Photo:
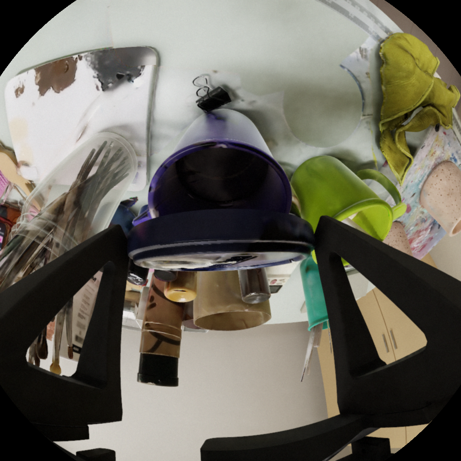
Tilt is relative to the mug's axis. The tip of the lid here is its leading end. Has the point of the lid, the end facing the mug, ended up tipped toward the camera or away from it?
Toward the camera
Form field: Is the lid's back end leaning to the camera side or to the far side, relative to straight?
The back end leans 28° to the far side.
